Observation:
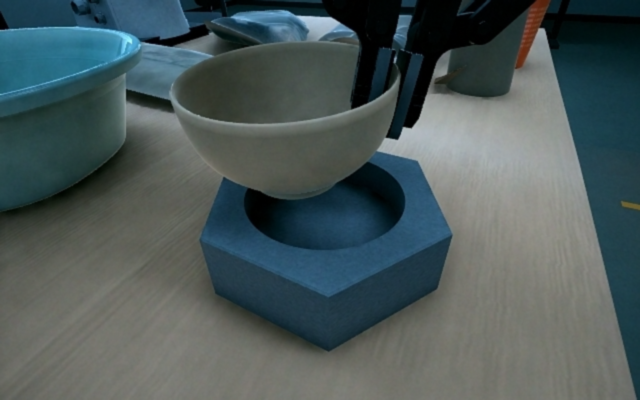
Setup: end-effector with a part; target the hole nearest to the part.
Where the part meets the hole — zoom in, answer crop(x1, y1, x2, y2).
crop(120, 0, 470, 350)
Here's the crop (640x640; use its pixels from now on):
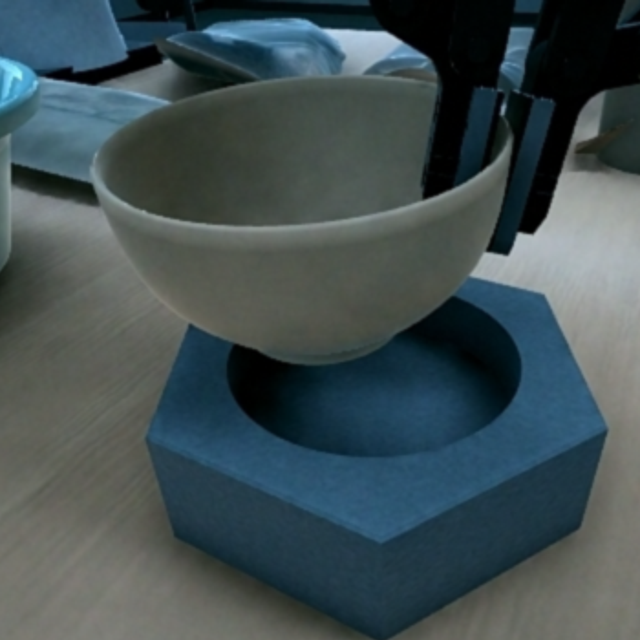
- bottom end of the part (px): (323, 313)
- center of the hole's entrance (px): (373, 354)
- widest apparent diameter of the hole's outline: 294 px
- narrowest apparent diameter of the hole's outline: 174 px
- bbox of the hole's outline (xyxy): [227, 282, 521, 457]
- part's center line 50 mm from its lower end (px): (304, 145)
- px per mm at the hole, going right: 3.5
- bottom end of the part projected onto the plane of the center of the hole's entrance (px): (324, 328)

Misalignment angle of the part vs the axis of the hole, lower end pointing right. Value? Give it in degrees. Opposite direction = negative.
2

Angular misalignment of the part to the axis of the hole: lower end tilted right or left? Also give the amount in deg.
right, 2°

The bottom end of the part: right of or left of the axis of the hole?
left

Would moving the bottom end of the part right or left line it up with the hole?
right

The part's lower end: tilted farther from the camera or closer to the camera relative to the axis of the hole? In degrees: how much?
farther, 3°

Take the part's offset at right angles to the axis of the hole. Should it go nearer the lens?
Yes

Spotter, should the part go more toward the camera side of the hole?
Yes
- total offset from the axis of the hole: 20.1 mm
